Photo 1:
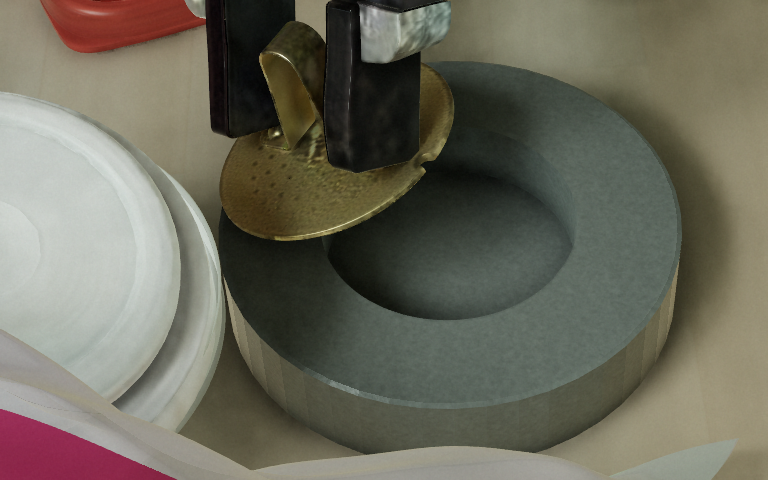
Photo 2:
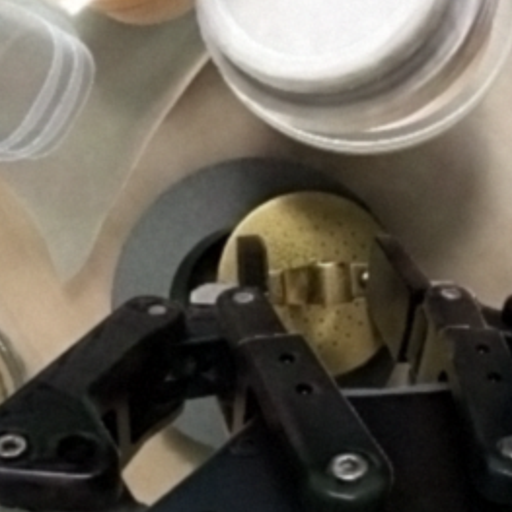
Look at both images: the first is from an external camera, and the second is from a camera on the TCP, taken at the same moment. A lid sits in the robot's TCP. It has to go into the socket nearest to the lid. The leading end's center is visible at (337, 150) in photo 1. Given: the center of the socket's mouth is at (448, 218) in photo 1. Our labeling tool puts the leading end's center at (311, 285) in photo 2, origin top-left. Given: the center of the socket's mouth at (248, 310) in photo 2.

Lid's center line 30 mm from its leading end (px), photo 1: (281, 53)
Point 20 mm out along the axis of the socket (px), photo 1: (446, 159)
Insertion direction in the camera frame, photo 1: [0.05, 0.66, 0.75]
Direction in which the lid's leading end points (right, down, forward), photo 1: [0.39, 0.67, 0.63]
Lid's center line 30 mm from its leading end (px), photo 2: (333, 275)
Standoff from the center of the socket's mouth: 16 mm
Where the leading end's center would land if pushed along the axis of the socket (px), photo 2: (318, 282)
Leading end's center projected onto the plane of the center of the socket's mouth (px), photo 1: (342, 197)

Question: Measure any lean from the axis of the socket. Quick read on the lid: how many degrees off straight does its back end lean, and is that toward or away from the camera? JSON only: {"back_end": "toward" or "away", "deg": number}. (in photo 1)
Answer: {"back_end": "away", "deg": 7}

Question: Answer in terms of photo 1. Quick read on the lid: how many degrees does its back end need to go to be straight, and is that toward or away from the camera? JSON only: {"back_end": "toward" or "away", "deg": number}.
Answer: {"back_end": "toward", "deg": 7}

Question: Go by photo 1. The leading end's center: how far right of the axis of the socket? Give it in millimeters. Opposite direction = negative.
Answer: -24

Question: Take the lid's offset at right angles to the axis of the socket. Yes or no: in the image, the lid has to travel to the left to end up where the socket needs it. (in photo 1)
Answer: No

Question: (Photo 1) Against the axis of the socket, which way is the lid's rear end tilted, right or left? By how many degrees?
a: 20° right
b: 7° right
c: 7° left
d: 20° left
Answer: d

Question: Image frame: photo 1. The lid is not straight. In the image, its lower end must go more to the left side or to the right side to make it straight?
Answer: left

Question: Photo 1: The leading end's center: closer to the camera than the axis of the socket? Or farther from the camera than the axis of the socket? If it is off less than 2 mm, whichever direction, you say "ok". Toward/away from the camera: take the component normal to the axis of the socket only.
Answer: Farther

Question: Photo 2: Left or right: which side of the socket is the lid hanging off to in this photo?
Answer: right

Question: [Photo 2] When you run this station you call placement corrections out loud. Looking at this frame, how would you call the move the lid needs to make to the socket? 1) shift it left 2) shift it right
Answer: 1

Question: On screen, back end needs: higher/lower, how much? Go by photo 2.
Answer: Lower, 8°

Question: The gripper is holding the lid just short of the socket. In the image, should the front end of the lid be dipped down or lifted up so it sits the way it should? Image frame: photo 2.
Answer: up
